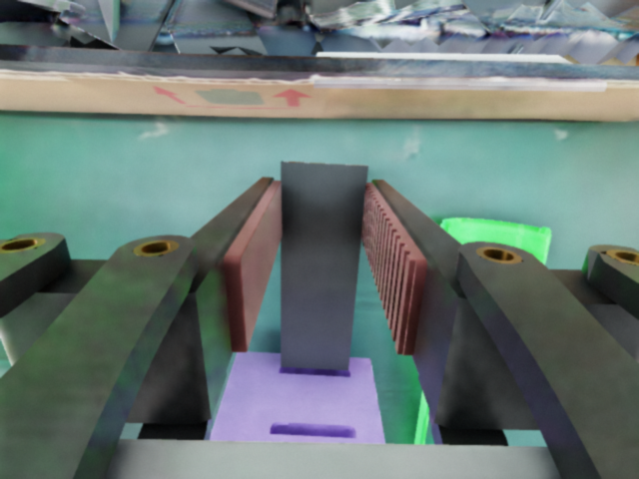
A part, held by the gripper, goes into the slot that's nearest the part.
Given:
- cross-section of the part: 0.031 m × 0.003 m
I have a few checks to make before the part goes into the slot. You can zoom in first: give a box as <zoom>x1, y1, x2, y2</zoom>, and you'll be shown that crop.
<zoom>170, 70, 490, 390</zoom>
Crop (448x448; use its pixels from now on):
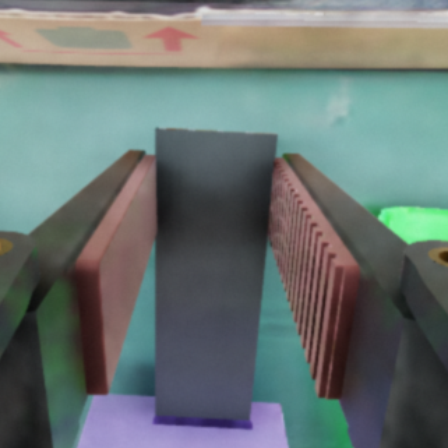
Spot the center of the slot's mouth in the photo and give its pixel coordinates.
(202, 421)
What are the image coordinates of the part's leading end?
(202, 414)
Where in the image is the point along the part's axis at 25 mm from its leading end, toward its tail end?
(205, 351)
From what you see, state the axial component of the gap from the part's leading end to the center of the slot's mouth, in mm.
3.0
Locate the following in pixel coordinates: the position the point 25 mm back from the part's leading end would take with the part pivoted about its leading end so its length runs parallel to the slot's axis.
(207, 353)
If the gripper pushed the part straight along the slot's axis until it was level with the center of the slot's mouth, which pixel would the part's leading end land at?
(202, 421)
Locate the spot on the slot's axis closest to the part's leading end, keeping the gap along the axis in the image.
(203, 414)
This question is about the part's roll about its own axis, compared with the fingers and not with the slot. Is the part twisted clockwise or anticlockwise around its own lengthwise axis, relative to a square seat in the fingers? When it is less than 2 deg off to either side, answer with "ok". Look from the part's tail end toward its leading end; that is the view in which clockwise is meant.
ok
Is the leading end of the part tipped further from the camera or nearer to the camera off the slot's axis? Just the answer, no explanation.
nearer
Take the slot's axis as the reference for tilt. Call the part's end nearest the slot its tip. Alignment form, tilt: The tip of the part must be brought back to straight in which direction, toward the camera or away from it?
The tip must be brought back 2.2° away from the camera.
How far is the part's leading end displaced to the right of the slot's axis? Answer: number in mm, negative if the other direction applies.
-0.2
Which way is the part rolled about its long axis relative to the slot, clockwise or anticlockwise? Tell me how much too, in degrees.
1.0 deg clockwise
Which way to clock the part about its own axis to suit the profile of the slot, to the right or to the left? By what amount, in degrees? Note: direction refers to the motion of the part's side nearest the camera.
1.0 deg right
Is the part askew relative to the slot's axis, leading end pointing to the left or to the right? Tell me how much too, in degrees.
1.3 deg right
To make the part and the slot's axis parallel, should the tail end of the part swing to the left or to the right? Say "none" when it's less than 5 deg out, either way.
none
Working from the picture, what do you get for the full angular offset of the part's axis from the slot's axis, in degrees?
2.6
